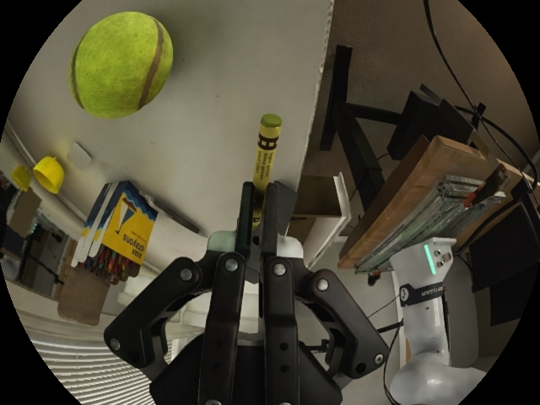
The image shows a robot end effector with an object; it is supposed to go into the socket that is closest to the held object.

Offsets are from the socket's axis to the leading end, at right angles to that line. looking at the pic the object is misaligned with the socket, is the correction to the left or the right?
to the right
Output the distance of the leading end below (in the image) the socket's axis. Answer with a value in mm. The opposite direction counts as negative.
-4.9
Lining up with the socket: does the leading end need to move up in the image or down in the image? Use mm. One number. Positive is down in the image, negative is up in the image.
+4.9
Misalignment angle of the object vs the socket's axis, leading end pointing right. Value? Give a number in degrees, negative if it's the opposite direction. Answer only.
+16
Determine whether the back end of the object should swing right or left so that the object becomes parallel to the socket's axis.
Right
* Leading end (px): (253, 229)
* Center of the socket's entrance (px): (257, 240)
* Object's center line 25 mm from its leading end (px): (255, 212)
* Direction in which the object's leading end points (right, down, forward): [-0.14, 0.55, 0.82]
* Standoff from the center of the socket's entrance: 8.3 mm
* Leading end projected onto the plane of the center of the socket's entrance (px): (249, 233)
